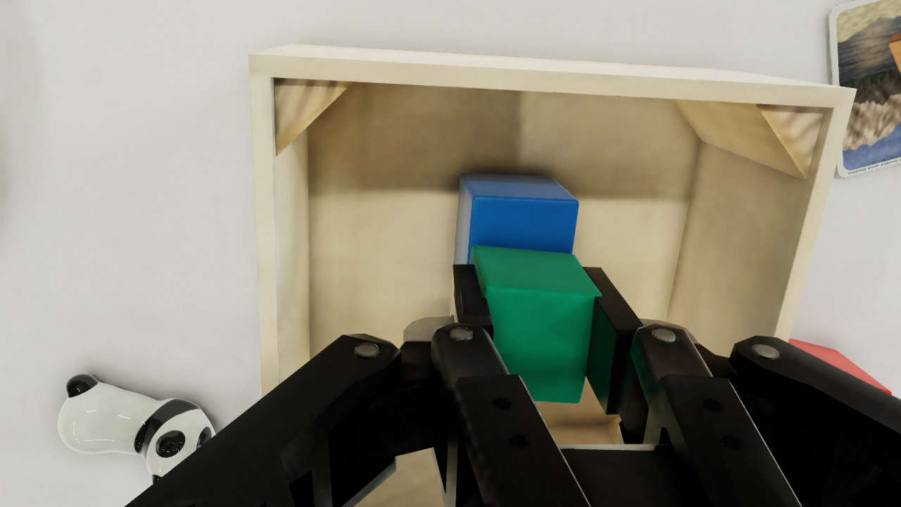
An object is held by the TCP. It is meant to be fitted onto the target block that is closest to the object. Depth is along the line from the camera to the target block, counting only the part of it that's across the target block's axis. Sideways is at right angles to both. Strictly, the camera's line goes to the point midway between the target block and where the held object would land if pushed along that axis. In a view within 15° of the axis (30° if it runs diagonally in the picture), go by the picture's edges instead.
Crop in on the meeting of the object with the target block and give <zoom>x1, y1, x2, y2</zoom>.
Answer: <zoom>270, 90, 670, 490</zoom>
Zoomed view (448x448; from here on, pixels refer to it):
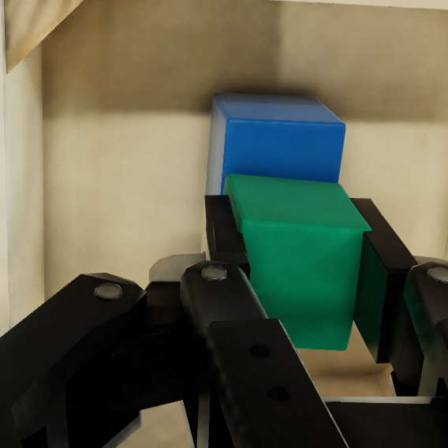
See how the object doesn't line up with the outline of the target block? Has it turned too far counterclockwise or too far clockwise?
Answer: clockwise
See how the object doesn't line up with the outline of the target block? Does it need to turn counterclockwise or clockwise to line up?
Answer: counterclockwise
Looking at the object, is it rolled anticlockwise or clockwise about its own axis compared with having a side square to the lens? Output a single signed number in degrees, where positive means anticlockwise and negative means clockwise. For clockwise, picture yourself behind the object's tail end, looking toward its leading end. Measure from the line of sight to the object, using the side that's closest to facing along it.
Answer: -29
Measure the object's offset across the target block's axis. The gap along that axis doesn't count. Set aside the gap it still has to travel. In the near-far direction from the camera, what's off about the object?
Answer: It's too near the camera.
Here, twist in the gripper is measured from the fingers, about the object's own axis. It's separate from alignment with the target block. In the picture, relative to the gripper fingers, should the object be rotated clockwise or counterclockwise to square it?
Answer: It should be rotated counterclockwise.
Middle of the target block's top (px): (275, 236)
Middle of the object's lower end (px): (274, 234)
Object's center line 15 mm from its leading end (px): (285, 261)
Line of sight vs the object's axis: 27°
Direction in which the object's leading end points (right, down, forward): [-0.08, -0.35, 0.93]
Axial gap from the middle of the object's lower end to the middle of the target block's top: 0.7 mm
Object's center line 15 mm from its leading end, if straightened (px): (285, 260)
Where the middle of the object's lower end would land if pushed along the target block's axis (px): (274, 232)
